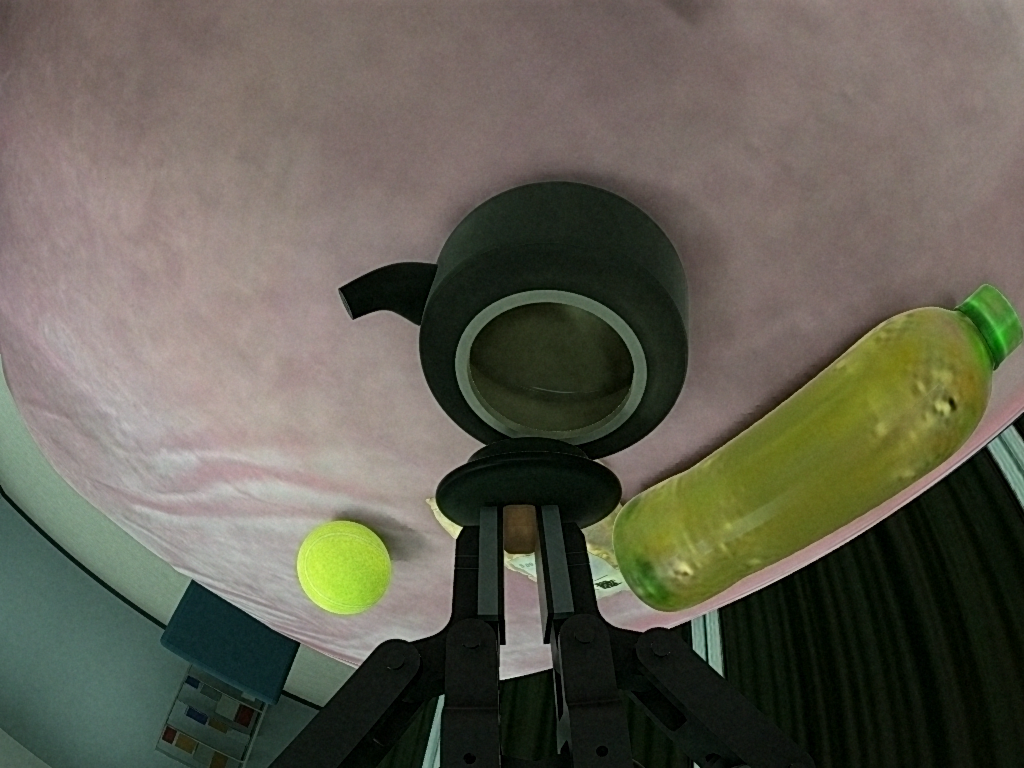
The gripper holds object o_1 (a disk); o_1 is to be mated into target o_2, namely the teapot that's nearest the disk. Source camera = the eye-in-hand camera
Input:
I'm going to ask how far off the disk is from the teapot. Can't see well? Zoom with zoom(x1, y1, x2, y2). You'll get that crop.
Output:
zoom(400, 240, 790, 630)
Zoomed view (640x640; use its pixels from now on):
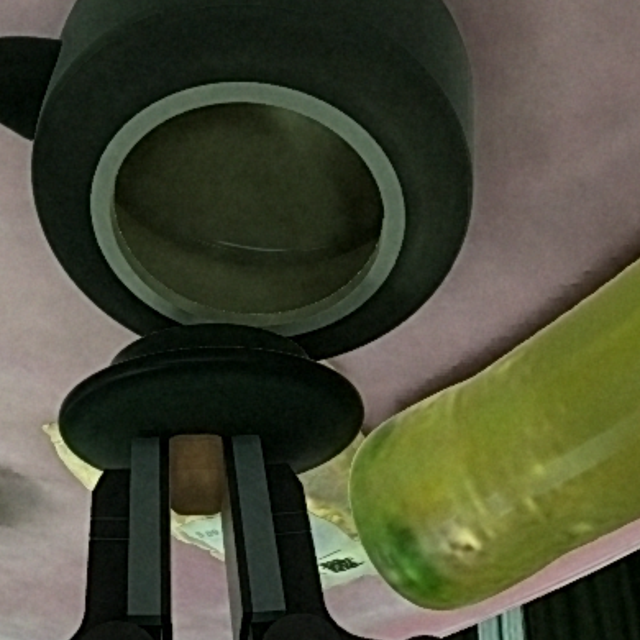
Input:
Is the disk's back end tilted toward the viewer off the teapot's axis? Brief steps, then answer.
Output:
If it were straight, the disk would be seen about 49° from end-on
It's seen about 61° from end-on
Its back end leans 61 - 49 = 12° away from the viewer, so its leading end points toward the viewer
=> No
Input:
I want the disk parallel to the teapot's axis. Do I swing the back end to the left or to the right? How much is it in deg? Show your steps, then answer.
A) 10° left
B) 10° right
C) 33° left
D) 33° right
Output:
Leading end at x=209, y=377
20 mm back along its center line: x=212, y=468
If it were straight, that would be at x=196, y=456
The difference has a component of 17.9 px to the right
At about 5.29 px/mm, that's 17.9 / 5.29 = 3.4 mm
Its back end leans asin(3.4 / 20) = 10° that way, so its leading end points to the left
=> A
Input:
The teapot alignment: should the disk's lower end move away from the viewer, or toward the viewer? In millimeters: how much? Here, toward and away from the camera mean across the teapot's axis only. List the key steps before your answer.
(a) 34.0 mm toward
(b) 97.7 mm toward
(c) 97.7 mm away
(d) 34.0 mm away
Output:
Leading end at x=209, y=377, teapot at x=245, y=226
Gap along the axis ≈ 7.4 mm
Pushed straight in, it lands at x=214, y=352
Its miss has a component of 128.7 px away from the viewer
Scale that way ≈ 3.78 px/mm
Offset = 128.7 / 3.78 = 34.0 mm
=> a
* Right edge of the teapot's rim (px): x=382, y=247
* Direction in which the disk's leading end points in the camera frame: [-0.01, -0.77, 0.64]
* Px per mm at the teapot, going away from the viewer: 4.4
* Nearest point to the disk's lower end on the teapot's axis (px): x=242, y=251
